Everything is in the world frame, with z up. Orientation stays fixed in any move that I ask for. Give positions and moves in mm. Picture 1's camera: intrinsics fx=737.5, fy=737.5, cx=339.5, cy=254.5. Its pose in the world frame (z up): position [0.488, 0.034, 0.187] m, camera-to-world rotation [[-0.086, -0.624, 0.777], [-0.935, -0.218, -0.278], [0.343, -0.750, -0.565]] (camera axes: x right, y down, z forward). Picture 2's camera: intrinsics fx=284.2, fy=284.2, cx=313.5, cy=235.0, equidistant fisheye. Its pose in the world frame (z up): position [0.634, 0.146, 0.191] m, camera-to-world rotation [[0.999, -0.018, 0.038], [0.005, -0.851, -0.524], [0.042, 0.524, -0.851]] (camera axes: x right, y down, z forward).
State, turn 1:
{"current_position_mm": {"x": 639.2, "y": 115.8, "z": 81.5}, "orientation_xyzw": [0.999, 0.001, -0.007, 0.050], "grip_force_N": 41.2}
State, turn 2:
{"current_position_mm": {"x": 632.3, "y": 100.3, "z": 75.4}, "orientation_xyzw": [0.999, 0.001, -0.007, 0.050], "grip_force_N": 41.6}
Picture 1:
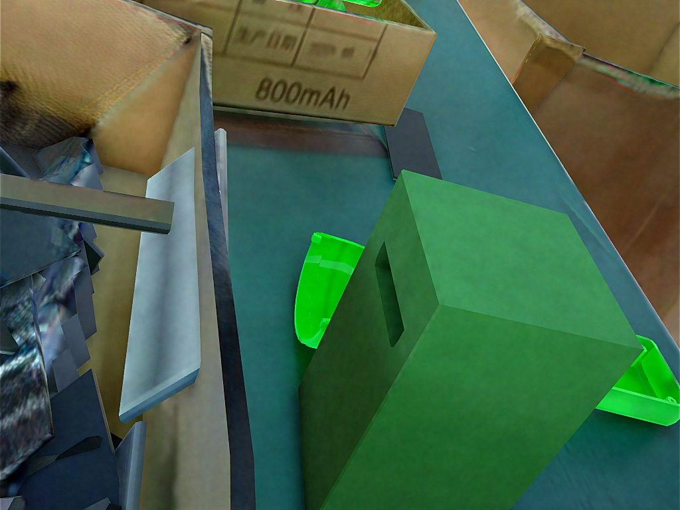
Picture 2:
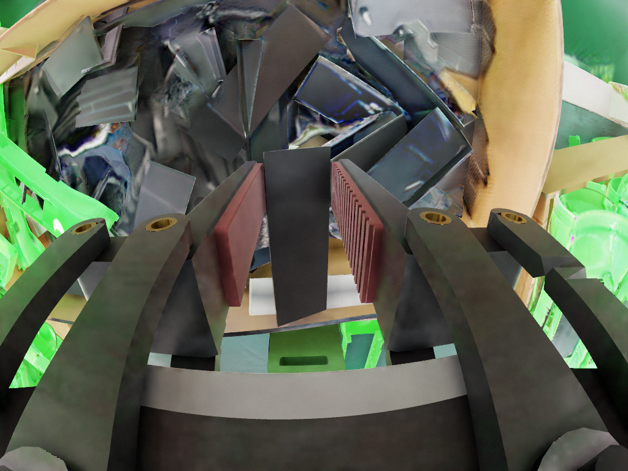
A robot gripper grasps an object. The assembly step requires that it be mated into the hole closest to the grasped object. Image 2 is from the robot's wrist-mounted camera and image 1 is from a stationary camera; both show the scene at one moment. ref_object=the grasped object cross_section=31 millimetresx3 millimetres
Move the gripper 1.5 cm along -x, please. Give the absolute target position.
{"x": 617.3, "y": 100.3, "z": 75.4}
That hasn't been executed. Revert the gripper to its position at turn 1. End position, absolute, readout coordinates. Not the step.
{"x": 639.2, "y": 115.8, "z": 81.5}
